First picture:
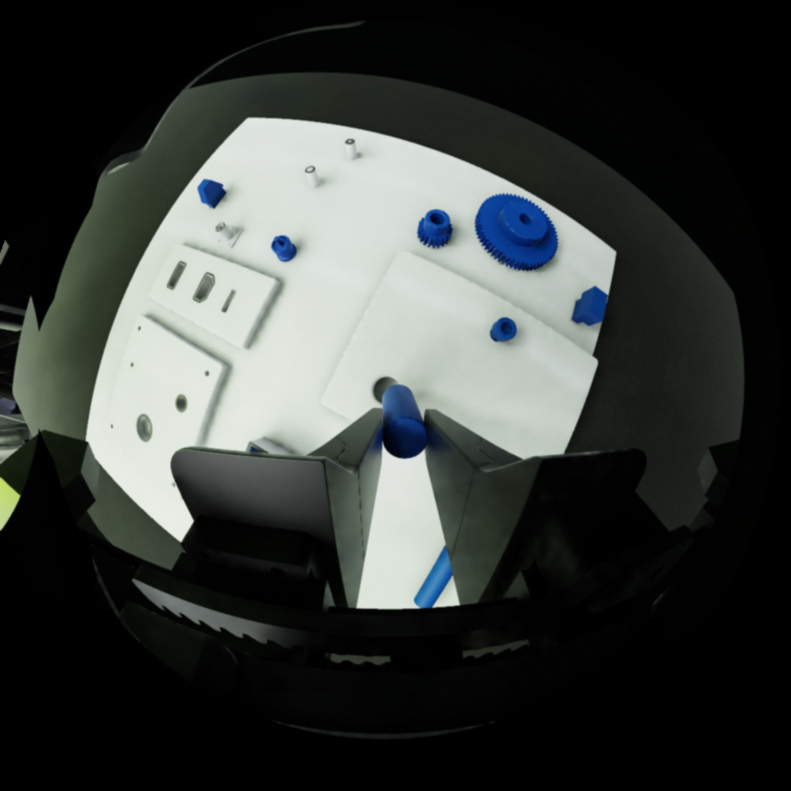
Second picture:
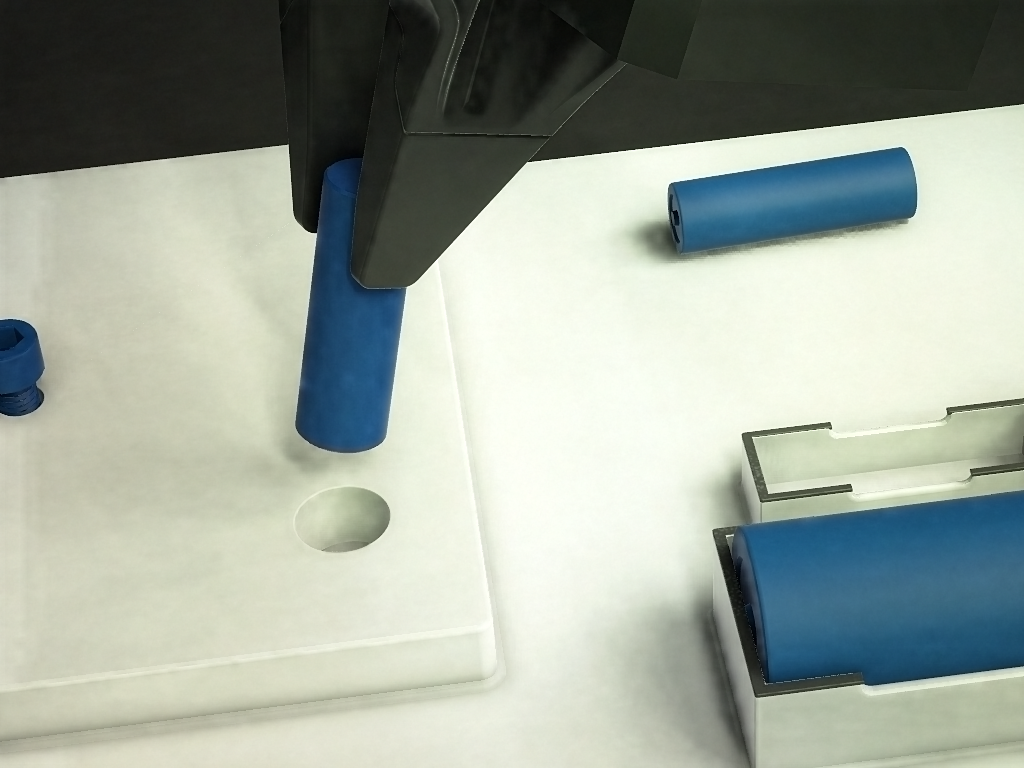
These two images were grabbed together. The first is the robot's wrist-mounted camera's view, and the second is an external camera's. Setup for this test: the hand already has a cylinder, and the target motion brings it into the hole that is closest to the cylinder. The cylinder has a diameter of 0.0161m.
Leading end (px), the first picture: [398, 399]
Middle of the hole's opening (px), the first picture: [386, 390]
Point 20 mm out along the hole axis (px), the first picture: [385, 389]
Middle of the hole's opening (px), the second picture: [342, 518]
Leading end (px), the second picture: [340, 430]
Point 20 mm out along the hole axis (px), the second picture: [329, 433]
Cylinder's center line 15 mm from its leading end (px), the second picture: [350, 356]
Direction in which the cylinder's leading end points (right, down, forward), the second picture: [-0.14, 0.86, 0.49]
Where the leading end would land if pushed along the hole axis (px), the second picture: [348, 487]
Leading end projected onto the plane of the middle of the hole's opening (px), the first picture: [397, 399]
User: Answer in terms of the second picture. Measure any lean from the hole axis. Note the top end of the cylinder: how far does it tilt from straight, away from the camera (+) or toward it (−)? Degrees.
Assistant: 9°
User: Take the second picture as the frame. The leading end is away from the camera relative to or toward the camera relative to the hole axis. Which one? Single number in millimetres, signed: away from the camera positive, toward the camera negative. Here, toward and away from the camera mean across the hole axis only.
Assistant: 7.7
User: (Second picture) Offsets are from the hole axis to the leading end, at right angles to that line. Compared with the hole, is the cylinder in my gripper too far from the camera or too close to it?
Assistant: It's too far from the camera.
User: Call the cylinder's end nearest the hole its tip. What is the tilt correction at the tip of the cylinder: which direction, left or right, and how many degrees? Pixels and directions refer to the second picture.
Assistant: Right, 13°
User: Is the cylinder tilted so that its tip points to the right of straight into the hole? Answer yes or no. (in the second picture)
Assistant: no
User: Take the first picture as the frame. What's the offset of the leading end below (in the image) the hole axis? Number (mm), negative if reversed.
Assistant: 4.9
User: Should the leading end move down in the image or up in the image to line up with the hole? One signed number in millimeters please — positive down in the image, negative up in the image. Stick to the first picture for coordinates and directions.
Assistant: -4.9
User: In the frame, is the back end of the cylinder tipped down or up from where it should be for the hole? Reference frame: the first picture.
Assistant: down
